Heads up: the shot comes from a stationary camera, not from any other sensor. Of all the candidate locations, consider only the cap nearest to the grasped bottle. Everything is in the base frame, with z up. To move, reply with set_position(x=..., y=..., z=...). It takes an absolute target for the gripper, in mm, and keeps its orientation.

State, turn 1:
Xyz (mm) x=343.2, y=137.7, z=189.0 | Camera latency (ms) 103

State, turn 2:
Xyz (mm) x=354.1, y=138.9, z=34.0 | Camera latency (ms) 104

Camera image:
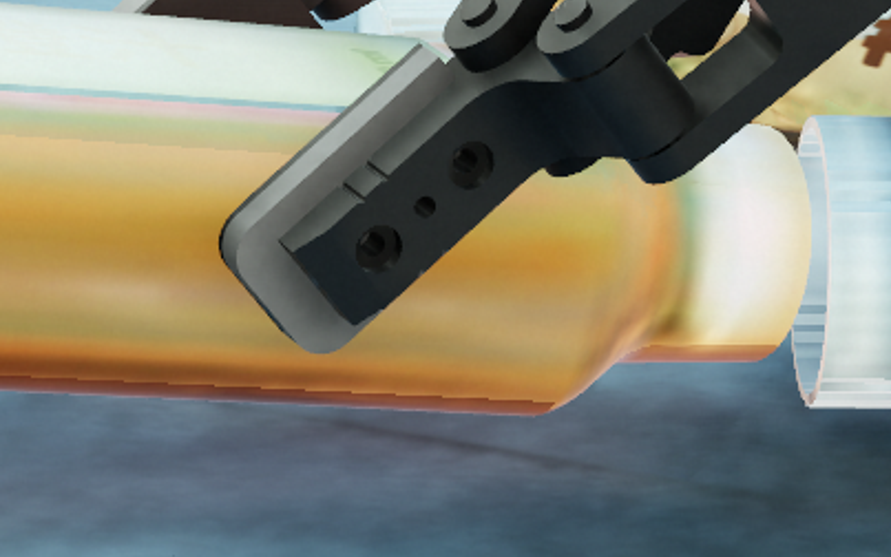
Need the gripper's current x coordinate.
354.1
